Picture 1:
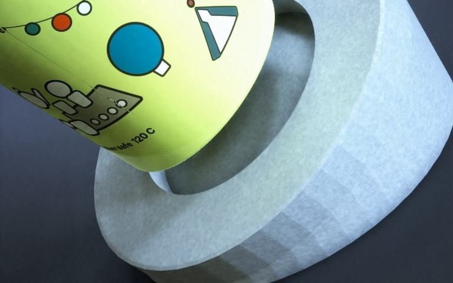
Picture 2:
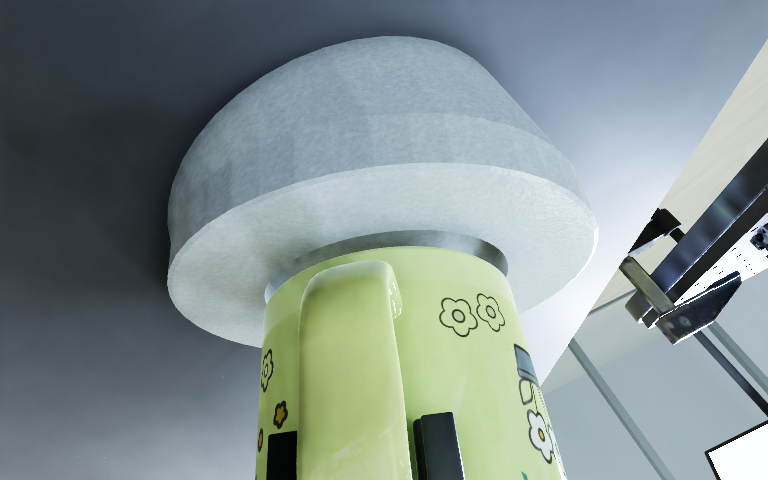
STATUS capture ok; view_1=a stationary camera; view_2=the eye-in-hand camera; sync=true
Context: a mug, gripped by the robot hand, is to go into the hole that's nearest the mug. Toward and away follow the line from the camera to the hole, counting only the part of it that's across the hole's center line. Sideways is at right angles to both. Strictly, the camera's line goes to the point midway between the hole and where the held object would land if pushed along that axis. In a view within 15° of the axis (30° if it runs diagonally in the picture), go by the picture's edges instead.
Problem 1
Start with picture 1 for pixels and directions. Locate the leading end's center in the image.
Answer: [199, 77]
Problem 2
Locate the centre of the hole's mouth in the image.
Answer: [225, 92]
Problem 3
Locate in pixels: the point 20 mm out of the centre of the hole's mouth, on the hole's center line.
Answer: [189, 65]
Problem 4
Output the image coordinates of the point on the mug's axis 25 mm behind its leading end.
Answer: [149, 42]
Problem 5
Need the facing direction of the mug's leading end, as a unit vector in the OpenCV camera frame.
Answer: [0.73, 0.50, 0.47]
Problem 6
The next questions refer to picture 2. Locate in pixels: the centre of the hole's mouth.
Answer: [388, 291]
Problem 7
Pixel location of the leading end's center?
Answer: [388, 312]
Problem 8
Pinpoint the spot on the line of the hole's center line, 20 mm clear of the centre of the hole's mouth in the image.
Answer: [395, 345]
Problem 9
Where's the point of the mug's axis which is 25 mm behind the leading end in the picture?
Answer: [396, 383]
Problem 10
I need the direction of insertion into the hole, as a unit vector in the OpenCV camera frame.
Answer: [-0.12, -0.87, 0.48]
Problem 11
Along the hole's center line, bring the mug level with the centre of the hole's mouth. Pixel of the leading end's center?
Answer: [384, 285]
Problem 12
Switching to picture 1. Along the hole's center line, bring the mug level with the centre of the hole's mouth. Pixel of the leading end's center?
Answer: [217, 91]
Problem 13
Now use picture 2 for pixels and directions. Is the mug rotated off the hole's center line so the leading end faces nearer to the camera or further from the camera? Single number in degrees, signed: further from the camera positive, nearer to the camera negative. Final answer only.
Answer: 5
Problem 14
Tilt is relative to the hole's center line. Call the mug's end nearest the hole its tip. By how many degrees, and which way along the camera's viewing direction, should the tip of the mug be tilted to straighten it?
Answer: 5° toward the camera
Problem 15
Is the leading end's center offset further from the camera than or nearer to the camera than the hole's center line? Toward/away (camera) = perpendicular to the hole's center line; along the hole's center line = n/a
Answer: Nearer
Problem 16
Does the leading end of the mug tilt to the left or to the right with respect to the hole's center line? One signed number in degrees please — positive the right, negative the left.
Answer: 1
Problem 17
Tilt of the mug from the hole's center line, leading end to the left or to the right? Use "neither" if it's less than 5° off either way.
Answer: neither
